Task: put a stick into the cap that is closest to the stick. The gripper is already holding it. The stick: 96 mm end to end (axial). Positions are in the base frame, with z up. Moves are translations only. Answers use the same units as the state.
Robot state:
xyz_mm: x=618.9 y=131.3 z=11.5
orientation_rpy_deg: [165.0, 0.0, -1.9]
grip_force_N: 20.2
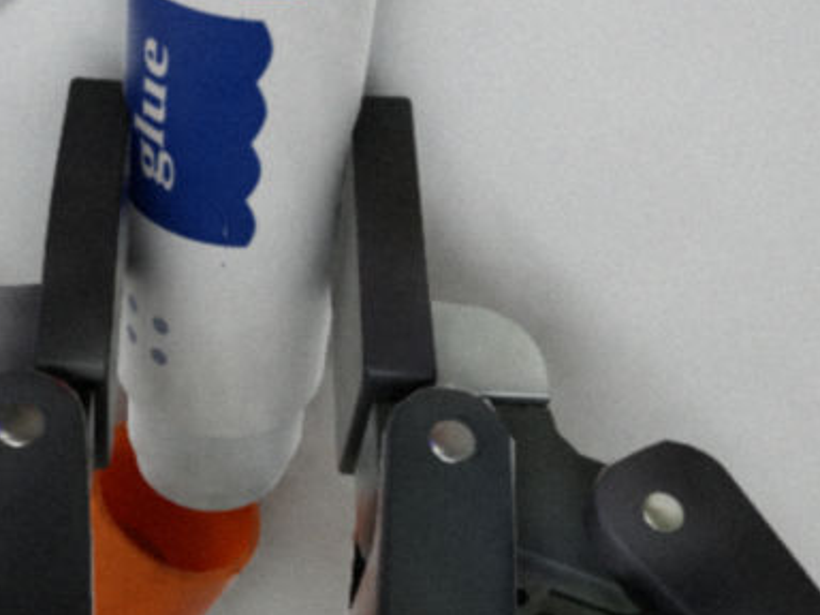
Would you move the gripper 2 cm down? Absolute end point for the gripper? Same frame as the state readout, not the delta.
x=618.9 y=131.3 z=-8.5
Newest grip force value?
20.2 N
